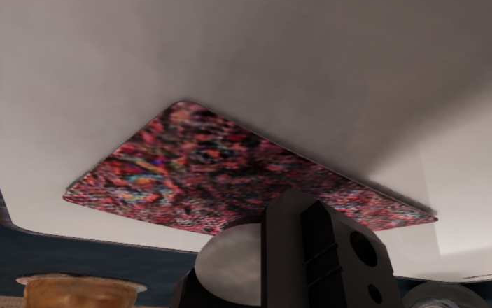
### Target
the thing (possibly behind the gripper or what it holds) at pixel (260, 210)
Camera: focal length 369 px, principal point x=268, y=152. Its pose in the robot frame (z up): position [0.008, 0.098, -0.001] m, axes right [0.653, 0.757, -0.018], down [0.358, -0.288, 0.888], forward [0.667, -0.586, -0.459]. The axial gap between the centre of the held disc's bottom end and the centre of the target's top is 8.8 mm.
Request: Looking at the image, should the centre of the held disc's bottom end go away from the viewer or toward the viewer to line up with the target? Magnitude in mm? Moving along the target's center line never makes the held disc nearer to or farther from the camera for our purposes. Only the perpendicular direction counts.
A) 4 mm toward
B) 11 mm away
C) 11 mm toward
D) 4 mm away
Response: D
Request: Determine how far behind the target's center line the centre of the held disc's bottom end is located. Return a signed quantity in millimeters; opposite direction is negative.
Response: -4
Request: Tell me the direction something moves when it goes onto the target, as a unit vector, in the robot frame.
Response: [0.00, 0.00, -1.00]
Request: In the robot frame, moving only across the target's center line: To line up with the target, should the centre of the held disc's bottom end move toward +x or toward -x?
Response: +x
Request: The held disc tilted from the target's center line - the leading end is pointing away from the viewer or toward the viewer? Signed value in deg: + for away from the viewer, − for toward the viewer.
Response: 22
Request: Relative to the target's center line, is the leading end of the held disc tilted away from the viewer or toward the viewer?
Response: away
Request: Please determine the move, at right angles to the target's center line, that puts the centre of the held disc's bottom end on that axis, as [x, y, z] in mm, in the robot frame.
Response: [2.8, -2.7, 0.0]
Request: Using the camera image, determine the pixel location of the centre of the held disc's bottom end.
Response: x=260, y=240
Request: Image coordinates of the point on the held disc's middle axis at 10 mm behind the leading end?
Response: x=259, y=278
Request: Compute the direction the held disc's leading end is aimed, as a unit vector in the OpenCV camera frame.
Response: [0.00, -0.65, 0.76]
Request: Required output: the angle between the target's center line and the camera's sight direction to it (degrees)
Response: 72°
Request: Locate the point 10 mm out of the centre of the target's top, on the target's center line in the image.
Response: x=259, y=249
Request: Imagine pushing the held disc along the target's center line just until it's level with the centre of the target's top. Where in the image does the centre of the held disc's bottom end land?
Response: x=261, y=205
